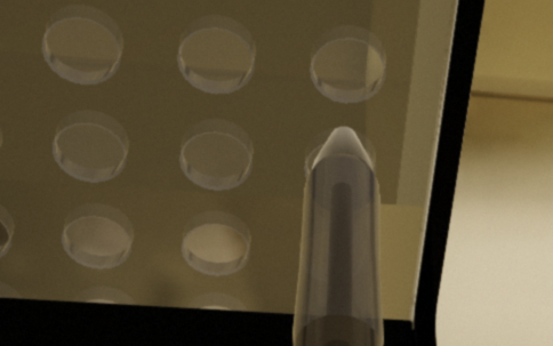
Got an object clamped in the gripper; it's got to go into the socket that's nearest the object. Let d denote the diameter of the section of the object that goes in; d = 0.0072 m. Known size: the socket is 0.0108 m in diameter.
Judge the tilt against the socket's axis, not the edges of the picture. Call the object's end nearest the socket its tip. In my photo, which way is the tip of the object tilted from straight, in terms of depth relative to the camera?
Away from the camera
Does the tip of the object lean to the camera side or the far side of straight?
It leans to the far side, by 10°.
